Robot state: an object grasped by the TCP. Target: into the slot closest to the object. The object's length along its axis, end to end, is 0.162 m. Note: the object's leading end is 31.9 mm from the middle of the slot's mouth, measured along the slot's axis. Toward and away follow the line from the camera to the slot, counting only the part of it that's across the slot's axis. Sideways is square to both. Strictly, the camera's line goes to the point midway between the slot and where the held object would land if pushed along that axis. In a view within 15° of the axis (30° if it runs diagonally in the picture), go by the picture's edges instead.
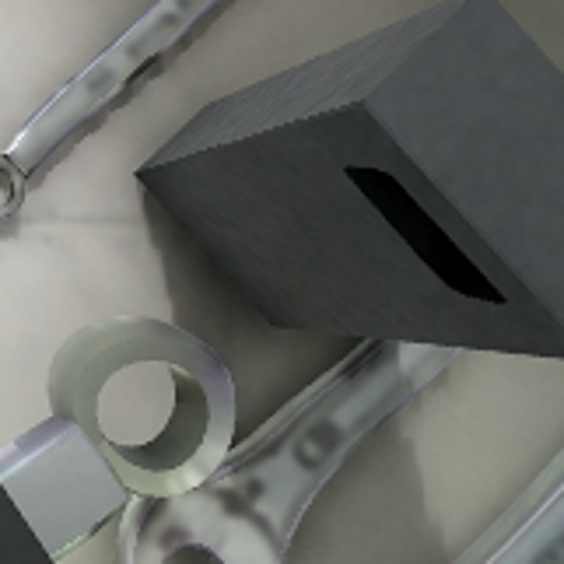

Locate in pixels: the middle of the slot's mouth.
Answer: [420, 233]
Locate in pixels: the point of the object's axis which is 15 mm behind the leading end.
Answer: [121, 419]
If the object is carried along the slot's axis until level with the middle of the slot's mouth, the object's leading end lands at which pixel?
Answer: [377, 194]
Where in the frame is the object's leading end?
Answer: [212, 355]
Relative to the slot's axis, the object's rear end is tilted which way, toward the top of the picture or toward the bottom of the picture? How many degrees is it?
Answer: 9° up
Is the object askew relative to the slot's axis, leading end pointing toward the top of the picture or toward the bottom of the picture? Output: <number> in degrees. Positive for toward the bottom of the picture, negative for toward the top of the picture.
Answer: 9
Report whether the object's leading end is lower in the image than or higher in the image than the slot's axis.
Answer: higher
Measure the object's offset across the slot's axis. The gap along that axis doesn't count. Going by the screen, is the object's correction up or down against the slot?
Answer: The correction is down on the screen.
